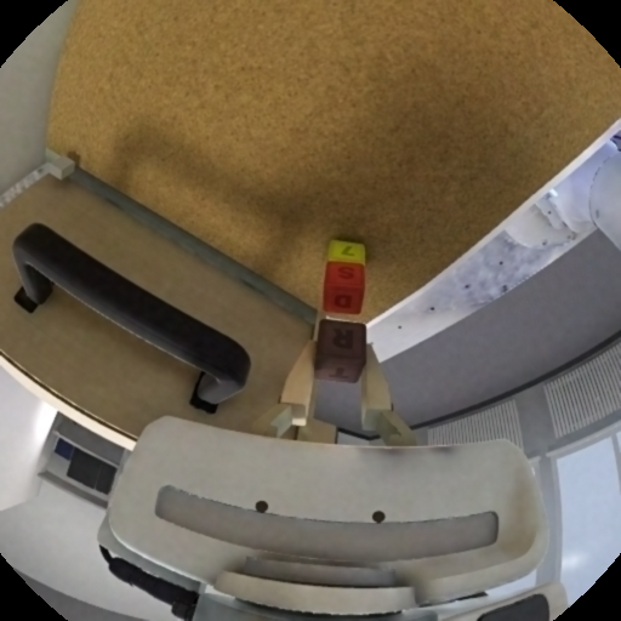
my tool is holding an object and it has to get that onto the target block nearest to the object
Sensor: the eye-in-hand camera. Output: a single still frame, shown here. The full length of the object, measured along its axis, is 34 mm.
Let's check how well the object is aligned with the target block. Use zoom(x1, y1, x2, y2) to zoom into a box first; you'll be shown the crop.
zoom(280, 260, 430, 410)
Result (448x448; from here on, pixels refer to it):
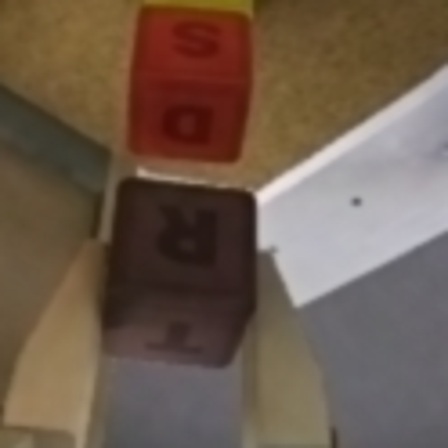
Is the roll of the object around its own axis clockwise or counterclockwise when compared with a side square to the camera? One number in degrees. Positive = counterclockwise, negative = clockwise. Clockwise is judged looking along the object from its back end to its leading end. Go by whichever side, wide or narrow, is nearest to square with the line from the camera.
-6
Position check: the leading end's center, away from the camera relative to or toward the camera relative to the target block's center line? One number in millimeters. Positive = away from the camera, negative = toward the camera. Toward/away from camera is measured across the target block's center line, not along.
0.2
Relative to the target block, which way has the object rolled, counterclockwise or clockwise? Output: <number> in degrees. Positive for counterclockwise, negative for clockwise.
-3
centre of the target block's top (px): (187, 125)
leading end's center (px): (180, 217)
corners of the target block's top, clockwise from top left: (131, 79), (251, 89), (236, 167), (129, 158)
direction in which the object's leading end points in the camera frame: [0.11, -0.76, 0.64]
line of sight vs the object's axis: 55°
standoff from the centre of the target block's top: 32.5 mm
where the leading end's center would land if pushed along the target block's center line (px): (186, 126)
